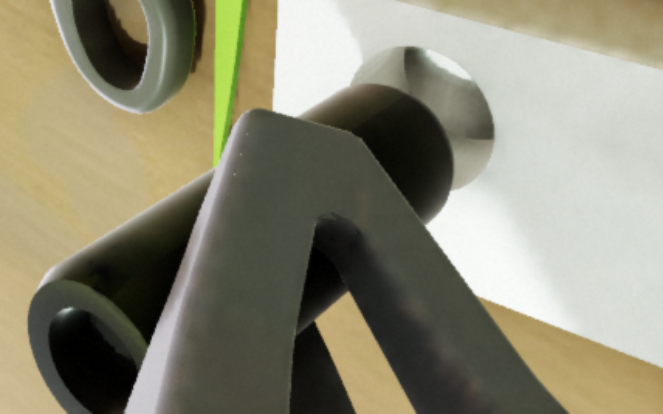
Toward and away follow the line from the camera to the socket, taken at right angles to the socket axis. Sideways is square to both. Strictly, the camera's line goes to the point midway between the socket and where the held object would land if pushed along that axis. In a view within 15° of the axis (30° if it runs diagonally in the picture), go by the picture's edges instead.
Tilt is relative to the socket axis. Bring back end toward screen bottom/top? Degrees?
Toward screen bottom, 3.9°

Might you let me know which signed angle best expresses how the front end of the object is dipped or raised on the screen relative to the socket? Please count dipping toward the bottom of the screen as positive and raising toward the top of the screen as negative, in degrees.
+3.9°

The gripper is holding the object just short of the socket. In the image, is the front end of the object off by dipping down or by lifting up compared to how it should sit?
down

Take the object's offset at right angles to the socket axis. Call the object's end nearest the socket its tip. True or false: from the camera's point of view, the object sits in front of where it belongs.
True

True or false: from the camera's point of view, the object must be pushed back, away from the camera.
True

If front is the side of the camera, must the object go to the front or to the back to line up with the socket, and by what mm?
To the back, 1.6 mm.
